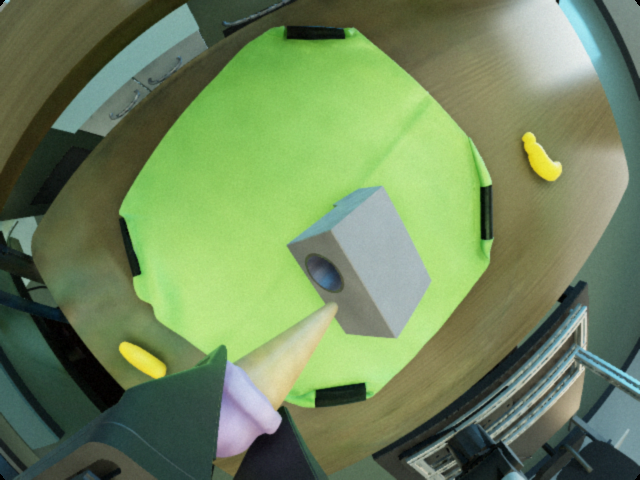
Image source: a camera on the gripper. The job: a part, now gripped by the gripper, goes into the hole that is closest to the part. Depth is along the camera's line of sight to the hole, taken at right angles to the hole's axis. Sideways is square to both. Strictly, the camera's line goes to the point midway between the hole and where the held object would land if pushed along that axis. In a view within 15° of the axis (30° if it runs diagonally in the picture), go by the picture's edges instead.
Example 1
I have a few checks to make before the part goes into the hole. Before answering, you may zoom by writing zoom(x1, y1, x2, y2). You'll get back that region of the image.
zoom(220, 180, 450, 410)
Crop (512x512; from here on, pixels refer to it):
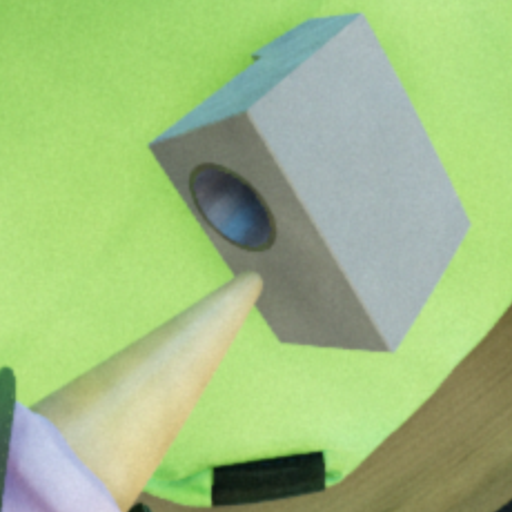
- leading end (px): (257, 275)
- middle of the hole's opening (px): (231, 208)
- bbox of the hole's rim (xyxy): [194, 169, 270, 246]
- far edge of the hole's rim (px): (216, 227)
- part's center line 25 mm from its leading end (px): (181, 354)
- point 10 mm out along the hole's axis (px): (204, 235)
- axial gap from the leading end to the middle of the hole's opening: 0.92 cm
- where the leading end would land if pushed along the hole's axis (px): (281, 249)
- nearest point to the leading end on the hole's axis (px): (206, 232)
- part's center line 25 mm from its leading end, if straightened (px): (184, 353)
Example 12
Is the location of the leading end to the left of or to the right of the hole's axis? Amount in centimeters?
1.48 cm right
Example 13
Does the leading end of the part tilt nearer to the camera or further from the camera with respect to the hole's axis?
nearer
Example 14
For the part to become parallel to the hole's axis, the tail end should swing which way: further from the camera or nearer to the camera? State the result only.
nearer
